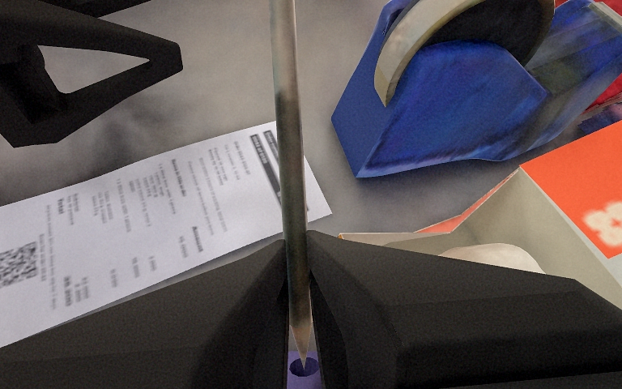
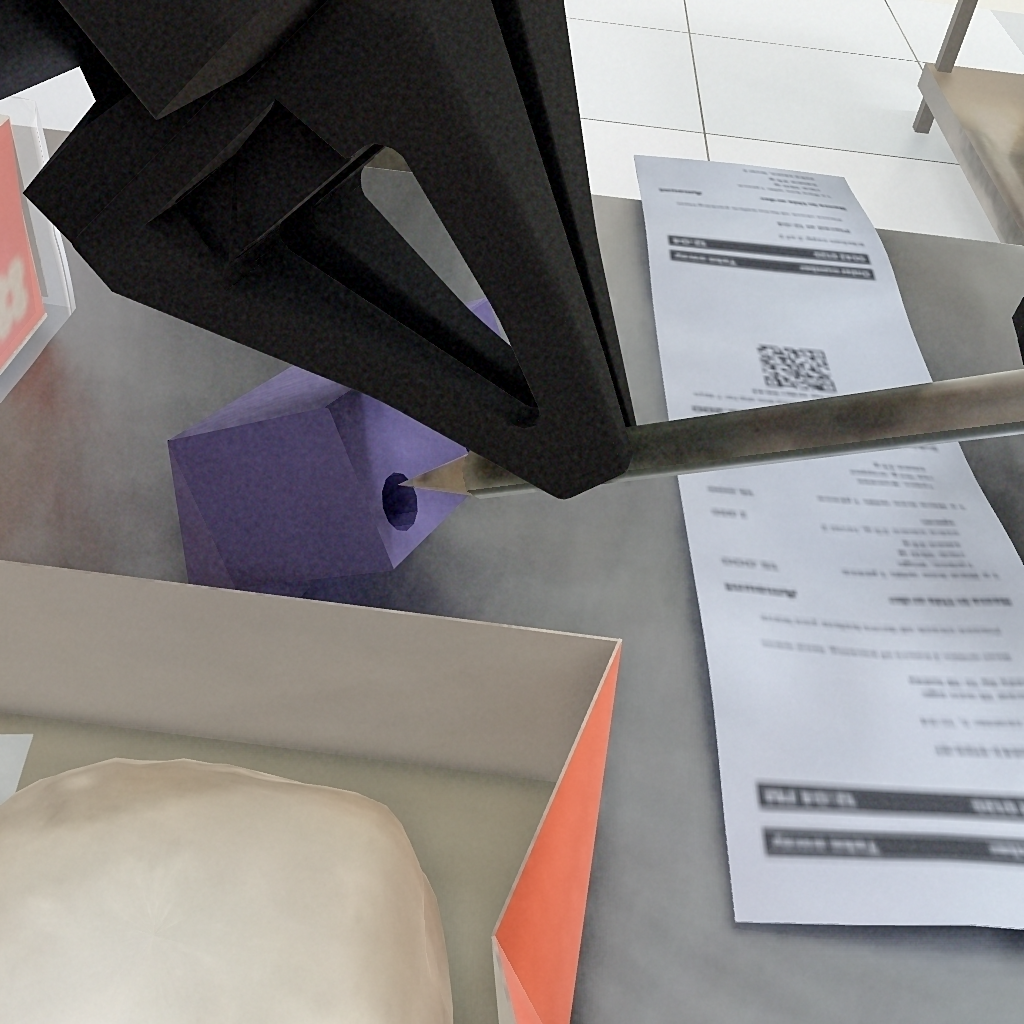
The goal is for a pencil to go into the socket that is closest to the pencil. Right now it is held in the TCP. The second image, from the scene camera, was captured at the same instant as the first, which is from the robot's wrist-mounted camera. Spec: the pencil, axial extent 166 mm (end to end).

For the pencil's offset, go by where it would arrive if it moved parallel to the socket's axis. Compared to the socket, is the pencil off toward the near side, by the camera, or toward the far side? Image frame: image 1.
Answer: Toward the near side, 3.4 mm.
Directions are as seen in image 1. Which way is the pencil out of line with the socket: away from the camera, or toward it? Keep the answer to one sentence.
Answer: It is out of line toward the camera.
